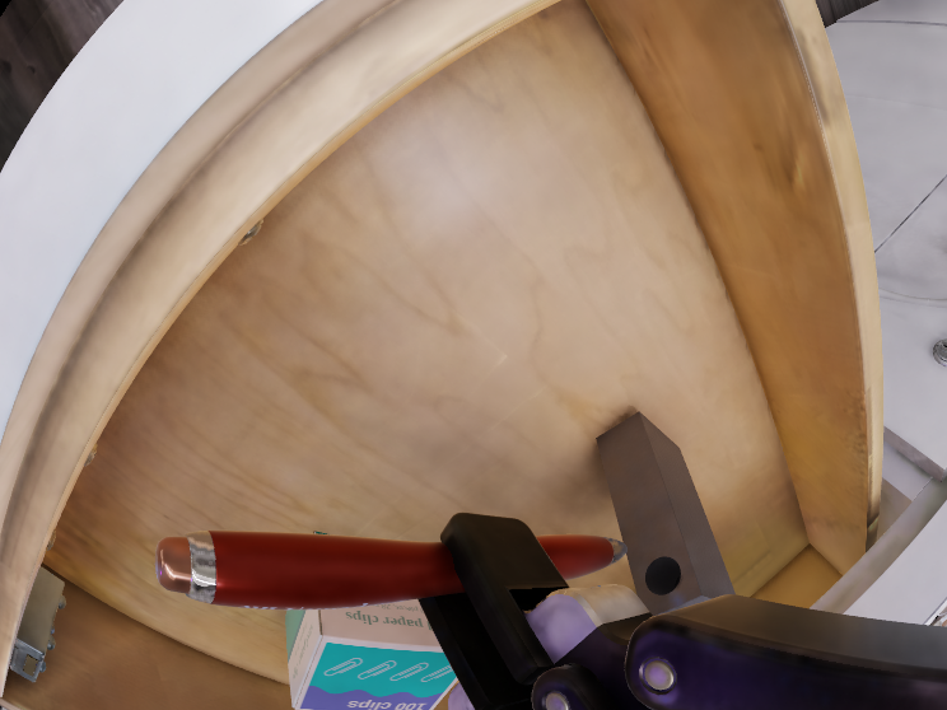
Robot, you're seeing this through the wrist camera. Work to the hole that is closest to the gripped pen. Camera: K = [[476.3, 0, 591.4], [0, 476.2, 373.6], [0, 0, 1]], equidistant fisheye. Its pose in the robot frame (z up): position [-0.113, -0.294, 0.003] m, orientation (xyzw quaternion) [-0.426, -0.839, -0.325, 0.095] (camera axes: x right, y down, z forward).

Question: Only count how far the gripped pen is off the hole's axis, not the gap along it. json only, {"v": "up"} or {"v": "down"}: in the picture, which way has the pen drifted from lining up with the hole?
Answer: {"v": "up"}

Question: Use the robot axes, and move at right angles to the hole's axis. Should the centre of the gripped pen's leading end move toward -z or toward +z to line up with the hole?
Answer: +z

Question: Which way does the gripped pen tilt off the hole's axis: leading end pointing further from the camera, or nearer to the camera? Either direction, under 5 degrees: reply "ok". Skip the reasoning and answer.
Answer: Further

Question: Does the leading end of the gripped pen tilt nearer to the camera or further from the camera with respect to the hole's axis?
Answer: Further

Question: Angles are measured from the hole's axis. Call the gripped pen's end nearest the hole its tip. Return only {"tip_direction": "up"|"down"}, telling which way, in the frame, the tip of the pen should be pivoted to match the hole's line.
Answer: {"tip_direction": "down"}

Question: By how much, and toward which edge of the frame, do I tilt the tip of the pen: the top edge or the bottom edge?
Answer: 15° toward the bottom edge

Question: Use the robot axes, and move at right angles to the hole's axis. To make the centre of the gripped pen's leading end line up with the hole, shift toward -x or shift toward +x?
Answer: +x

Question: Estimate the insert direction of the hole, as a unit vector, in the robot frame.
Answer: [0.12, 0.99, 0.00]

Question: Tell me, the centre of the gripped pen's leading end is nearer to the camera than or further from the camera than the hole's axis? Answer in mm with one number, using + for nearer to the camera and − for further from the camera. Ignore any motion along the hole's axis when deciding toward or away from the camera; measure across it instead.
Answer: -2.4

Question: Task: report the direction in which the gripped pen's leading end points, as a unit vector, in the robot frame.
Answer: [-0.02, 0.96, -0.29]
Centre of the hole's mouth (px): [662, 575]
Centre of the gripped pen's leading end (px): [622, 549]
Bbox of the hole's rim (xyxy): [645, 556, 680, 595]
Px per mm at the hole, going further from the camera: 2.3
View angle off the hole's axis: 30 degrees
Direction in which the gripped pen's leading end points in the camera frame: [0.51, 0.25, 0.82]
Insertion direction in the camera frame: [0.58, 0.51, 0.64]
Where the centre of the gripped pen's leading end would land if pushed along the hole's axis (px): [661, 565]
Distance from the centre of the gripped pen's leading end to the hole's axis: 4.1 mm
